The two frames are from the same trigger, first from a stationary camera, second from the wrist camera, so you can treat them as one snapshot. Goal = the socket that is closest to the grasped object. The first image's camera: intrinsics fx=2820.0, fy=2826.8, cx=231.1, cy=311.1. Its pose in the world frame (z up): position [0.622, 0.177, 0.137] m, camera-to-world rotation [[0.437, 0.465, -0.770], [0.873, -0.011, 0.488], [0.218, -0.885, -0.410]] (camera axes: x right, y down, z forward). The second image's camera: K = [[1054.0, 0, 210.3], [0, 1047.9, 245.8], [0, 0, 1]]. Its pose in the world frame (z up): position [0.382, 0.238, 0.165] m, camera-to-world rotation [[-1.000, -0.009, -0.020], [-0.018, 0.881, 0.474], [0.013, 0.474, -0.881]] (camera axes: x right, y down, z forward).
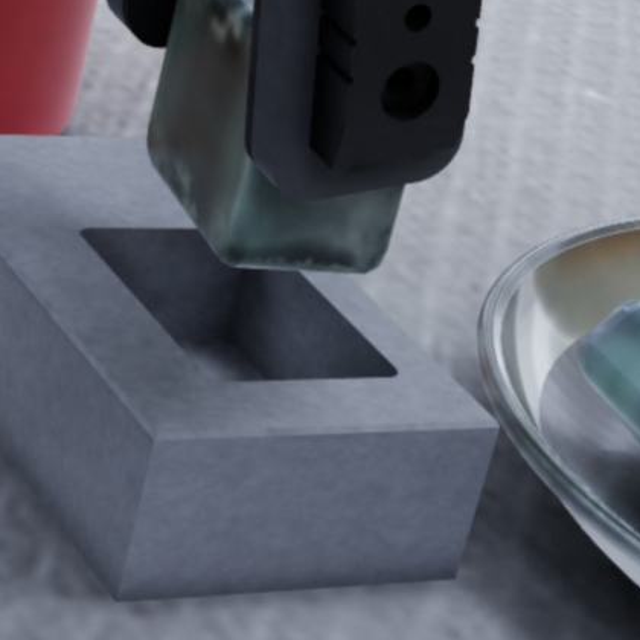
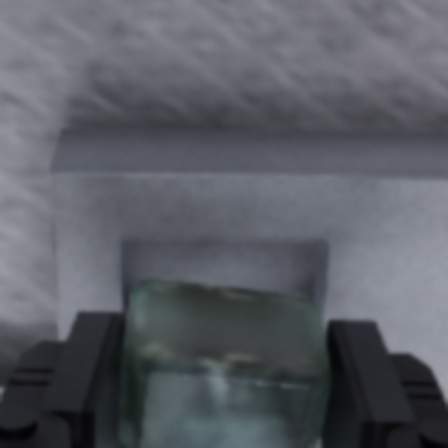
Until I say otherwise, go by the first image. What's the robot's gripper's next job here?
Turn the grasped object 7° counterclockwise, as seen from its tail end. Then guide it straight in.

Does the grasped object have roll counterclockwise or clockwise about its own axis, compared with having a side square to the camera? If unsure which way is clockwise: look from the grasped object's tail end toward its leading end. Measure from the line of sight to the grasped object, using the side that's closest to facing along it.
counterclockwise

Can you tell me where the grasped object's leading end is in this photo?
(256, 219)

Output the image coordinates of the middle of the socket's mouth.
(235, 300)

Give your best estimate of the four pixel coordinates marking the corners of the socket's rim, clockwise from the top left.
(74, 227), (256, 228), (404, 376), (211, 382)

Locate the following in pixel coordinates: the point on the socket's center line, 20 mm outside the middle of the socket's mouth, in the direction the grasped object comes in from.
(275, 138)

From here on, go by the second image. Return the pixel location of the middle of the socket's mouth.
(220, 297)

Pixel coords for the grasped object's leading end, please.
(220, 329)

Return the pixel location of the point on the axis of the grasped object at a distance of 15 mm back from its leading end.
(221, 382)

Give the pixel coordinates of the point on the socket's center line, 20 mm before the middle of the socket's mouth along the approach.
(223, 362)

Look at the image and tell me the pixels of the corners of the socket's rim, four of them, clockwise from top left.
(113, 236), (330, 238), (321, 355), (117, 354)

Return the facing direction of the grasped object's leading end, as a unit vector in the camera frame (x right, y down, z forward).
[0.00, -0.47, 0.88]

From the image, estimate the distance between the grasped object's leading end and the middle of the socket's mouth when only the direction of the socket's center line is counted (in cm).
1.0 cm

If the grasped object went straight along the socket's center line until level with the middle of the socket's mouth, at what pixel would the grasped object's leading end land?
(218, 297)

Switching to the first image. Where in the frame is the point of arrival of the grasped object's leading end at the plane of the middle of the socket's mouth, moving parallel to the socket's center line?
(236, 302)
